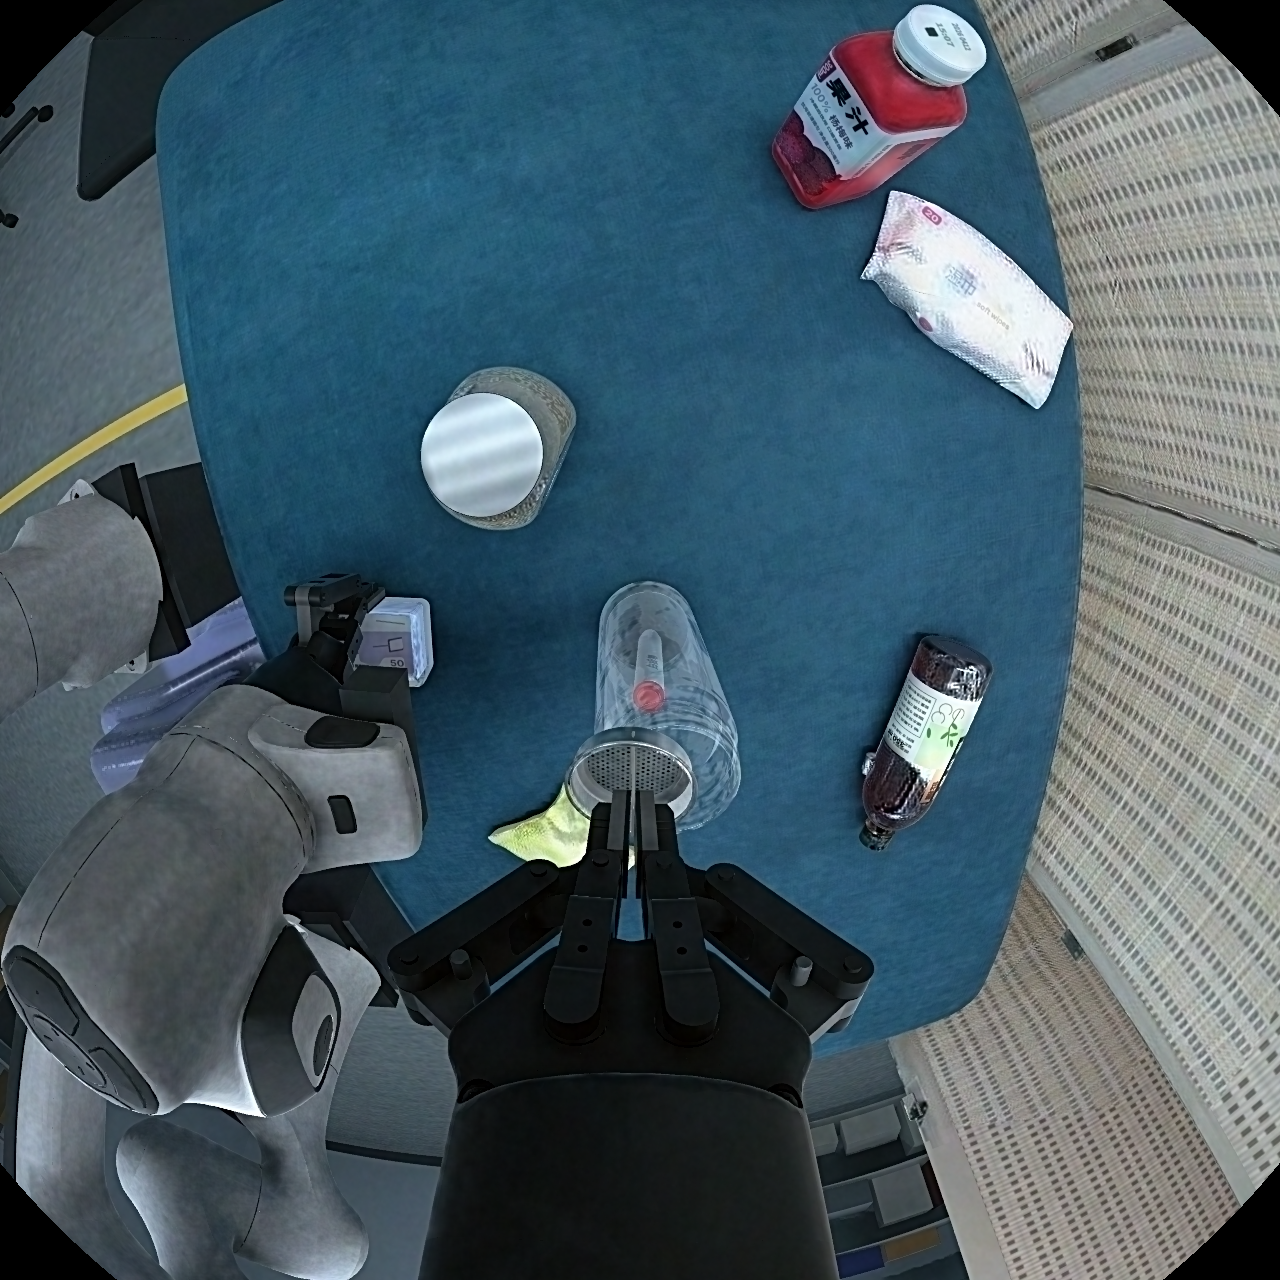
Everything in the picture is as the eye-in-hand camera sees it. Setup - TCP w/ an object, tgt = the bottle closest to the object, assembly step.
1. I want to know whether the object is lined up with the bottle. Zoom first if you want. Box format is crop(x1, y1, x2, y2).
crop(450, 560, 770, 880)
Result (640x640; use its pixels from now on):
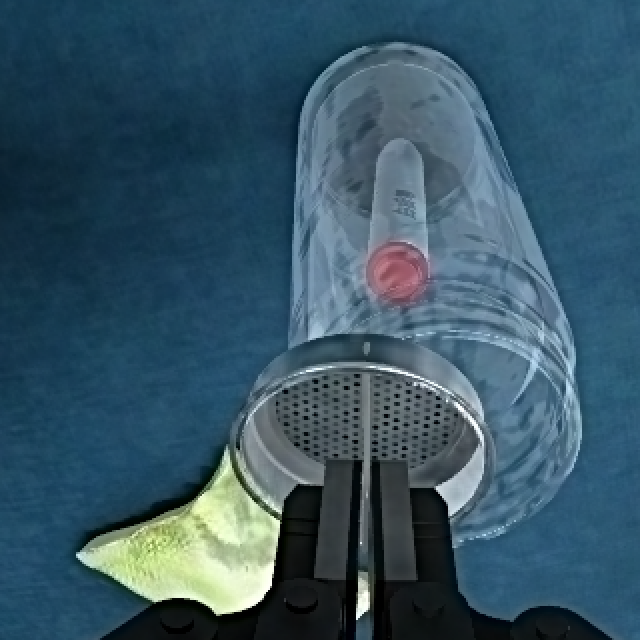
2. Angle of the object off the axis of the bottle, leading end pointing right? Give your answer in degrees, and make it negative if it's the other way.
7
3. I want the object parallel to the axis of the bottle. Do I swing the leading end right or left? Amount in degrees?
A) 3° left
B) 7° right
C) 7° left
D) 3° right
C
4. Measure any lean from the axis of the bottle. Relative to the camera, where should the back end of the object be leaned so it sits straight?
Toward the camera
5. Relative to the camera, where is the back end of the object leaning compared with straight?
Away from the camera
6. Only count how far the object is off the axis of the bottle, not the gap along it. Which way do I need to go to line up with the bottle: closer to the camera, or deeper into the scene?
Deeper into the scene.
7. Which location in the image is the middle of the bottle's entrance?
(444, 447)
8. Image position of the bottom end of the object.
(366, 412)
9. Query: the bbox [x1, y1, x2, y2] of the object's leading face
[256, 329, 477, 486]
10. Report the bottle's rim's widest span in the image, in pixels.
255 px
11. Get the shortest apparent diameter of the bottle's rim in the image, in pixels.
197 px
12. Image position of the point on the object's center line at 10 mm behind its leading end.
(362, 449)
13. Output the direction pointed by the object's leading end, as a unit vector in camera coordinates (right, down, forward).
[0.06, -0.53, 0.85]
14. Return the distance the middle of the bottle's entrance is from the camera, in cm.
24.2 cm
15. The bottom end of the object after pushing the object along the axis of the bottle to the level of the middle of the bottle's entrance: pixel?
(365, 395)
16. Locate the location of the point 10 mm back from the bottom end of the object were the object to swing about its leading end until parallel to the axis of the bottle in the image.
(368, 442)
